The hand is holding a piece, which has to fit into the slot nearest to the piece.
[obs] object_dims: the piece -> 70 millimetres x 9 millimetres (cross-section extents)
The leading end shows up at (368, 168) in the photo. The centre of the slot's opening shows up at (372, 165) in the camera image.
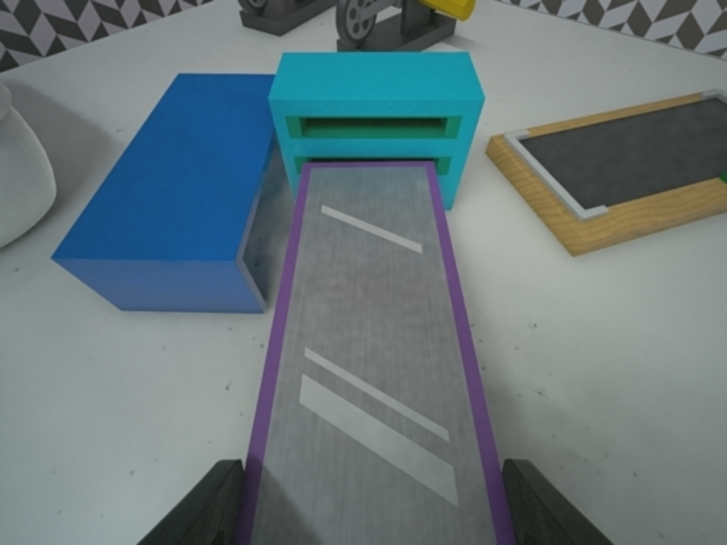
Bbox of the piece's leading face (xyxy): [302, 160, 433, 176]
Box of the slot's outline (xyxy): [306, 157, 439, 173]
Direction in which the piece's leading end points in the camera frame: [0.00, -0.80, 0.60]
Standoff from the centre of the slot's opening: 2.3 mm
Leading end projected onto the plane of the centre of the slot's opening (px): (368, 166)
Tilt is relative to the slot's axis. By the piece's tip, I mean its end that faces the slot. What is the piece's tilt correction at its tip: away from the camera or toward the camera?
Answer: The tip needs 3.4° toward the camera.
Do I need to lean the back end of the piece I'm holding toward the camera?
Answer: No.
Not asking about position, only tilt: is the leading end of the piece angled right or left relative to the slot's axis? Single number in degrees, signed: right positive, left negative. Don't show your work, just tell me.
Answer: -0.7
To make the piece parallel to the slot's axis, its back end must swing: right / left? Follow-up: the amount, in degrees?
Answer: Left, 0.7°
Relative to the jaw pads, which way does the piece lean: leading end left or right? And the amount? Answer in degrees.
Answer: Left, 0.3°
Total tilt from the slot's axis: 3.5°
